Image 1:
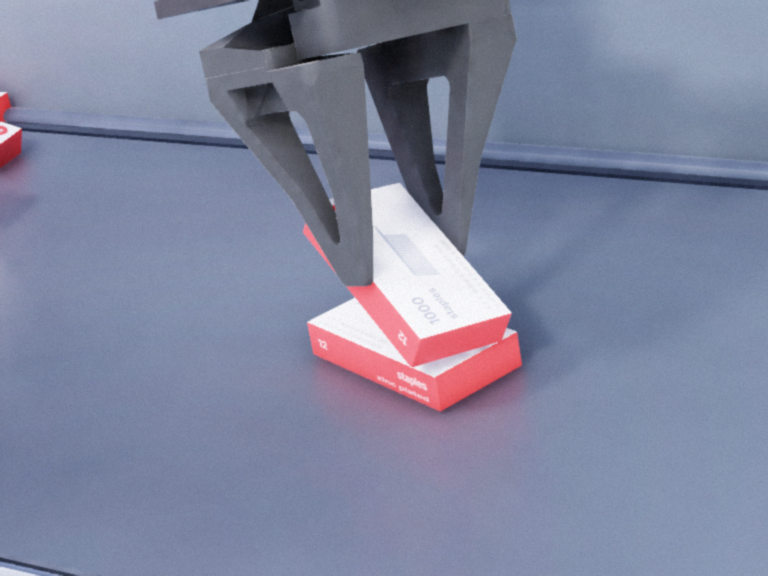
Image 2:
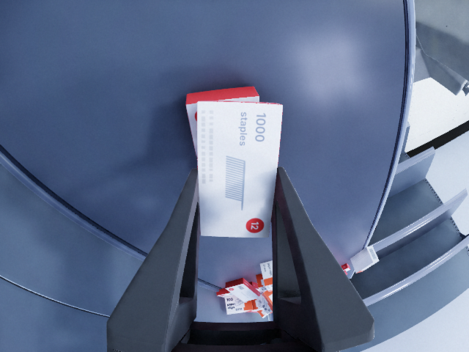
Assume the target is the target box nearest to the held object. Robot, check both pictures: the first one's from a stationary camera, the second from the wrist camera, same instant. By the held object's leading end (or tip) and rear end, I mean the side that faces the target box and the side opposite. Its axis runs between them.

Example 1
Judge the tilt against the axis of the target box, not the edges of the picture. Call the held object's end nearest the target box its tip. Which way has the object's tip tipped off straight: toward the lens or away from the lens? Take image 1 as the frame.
Away from the lens, by 17°.
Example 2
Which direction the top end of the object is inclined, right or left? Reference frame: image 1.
It is inclined to the right.
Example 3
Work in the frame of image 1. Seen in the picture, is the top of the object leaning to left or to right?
right
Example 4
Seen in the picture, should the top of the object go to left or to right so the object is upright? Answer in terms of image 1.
left
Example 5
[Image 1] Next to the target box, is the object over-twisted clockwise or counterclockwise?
clockwise
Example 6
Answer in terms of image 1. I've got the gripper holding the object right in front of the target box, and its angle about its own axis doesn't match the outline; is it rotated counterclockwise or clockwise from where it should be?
It's rotated 6° clockwise from where it should be.
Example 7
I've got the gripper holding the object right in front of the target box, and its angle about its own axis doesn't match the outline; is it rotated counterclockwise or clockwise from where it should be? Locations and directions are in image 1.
It's rotated 6° clockwise from where it should be.
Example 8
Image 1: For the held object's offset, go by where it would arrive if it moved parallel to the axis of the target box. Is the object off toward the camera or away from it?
toward
